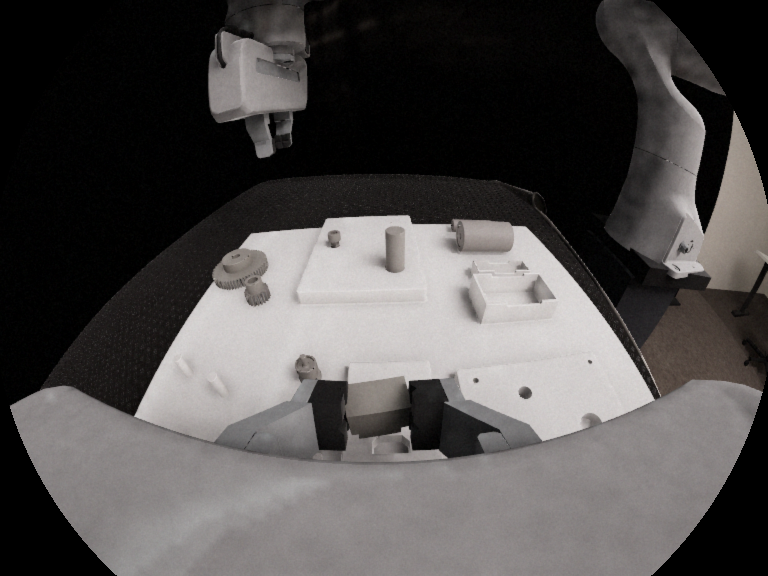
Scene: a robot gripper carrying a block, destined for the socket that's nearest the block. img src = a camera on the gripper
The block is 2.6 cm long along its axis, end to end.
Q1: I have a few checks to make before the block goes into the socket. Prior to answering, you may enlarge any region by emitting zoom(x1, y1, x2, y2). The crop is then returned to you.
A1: zoom(330, 370, 440, 480)
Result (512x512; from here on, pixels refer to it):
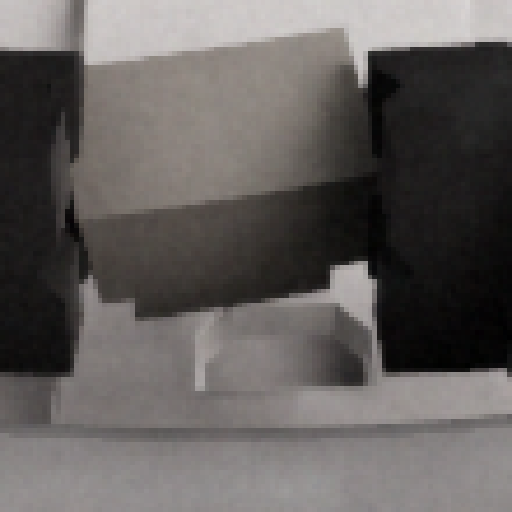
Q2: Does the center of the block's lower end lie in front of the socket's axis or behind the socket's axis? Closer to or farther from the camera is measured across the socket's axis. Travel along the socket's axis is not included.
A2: In front
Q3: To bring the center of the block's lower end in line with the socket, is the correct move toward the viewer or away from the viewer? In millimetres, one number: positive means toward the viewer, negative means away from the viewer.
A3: -2.9
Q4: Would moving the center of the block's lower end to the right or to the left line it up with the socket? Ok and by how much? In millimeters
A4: Right, 5.0 mm
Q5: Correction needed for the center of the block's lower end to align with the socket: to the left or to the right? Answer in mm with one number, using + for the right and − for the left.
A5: 5.0
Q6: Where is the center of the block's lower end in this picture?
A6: [225, 264]
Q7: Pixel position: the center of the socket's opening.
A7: [283, 346]
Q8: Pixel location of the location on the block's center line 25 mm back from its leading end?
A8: [217, 126]
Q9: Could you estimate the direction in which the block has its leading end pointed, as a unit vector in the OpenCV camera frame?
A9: [0.01, 0.79, 0.61]
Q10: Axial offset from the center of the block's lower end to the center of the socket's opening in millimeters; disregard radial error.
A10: 31.1 mm
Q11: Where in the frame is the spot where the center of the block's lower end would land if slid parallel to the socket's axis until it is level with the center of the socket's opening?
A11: [238, 373]
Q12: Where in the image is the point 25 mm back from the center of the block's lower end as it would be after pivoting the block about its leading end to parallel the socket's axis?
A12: [210, 126]
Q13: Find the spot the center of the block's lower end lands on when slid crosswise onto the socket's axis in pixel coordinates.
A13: [282, 231]
